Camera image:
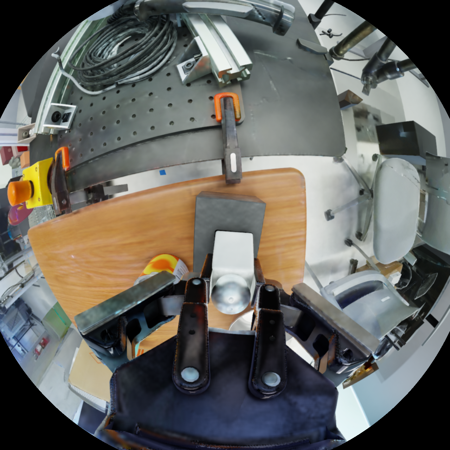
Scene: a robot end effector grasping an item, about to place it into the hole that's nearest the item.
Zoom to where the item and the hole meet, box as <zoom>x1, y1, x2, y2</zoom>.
<zoom>150, 190, 310, 350</zoom>
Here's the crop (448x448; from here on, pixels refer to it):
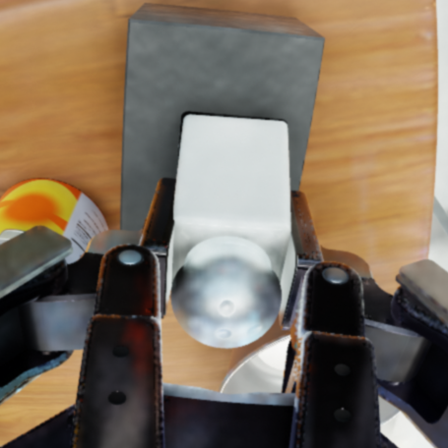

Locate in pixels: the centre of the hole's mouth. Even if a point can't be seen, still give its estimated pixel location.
[229, 164]

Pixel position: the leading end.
[232, 162]

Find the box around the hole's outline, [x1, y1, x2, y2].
[173, 110, 288, 211]

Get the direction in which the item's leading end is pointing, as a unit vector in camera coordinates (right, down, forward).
[0.06, -0.36, 0.93]

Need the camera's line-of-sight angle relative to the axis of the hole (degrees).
26 degrees

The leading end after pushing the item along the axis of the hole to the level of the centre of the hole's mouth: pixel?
[231, 157]

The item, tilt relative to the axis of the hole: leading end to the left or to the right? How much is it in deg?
right, 6 degrees

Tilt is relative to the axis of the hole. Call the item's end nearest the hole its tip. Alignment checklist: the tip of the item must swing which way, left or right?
left

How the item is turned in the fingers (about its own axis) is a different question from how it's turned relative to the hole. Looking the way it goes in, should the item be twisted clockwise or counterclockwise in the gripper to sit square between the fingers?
It should be twisted clockwise in the gripper.

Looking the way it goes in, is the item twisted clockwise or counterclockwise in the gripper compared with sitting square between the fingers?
It's twisted counterclockwise in the gripper.

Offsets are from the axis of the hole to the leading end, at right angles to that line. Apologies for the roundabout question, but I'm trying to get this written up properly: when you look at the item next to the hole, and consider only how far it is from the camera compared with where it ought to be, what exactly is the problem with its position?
It's too close to the camera

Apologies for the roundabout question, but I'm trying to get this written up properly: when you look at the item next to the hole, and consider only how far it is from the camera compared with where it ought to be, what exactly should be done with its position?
Move it farther from the camera

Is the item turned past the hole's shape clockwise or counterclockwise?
counterclockwise

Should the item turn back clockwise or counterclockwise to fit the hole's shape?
clockwise

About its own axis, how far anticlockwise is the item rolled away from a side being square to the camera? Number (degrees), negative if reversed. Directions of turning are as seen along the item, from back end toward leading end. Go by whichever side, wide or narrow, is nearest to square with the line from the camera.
-2

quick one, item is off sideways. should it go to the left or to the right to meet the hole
to the left

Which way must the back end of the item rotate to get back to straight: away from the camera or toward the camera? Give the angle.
Toward the camera, 3°

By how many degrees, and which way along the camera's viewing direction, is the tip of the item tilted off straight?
3° toward the camera
